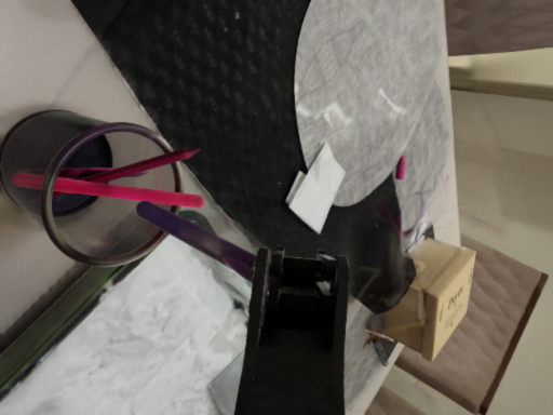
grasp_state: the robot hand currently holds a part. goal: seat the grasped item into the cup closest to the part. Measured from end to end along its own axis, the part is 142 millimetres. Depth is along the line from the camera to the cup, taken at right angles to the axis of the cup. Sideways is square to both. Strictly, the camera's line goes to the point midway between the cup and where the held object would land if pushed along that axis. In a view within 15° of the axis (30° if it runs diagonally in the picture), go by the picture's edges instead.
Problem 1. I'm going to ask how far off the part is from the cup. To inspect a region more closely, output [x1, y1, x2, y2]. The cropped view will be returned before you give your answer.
[0, 60, 300, 360]
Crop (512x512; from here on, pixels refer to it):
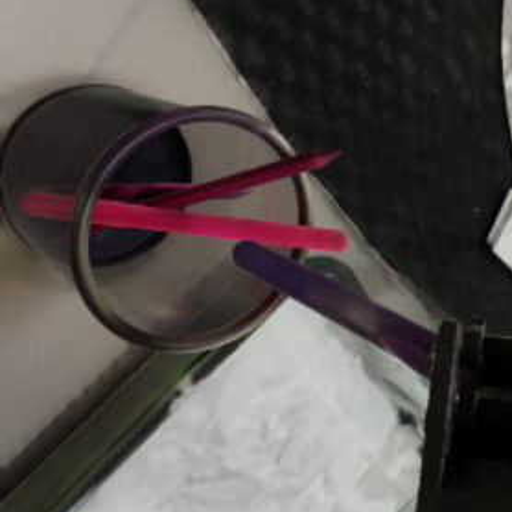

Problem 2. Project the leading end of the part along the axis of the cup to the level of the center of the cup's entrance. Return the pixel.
(226, 243)

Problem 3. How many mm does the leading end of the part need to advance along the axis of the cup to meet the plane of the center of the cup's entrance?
11 mm

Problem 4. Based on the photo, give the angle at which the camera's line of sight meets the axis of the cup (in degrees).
33

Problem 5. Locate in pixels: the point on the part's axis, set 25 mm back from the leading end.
(280, 272)

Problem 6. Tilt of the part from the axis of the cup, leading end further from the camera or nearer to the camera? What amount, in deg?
1° further

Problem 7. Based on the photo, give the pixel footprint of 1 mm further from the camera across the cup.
2.4

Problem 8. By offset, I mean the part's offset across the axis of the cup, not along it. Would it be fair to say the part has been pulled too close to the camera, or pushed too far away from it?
pushed

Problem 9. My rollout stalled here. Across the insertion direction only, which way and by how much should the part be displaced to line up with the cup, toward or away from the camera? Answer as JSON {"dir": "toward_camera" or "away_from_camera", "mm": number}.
{"dir": "toward_camera", "mm": 8}

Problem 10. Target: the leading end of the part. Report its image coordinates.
(242, 251)

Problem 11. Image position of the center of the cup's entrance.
(209, 235)

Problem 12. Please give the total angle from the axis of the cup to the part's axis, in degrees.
1
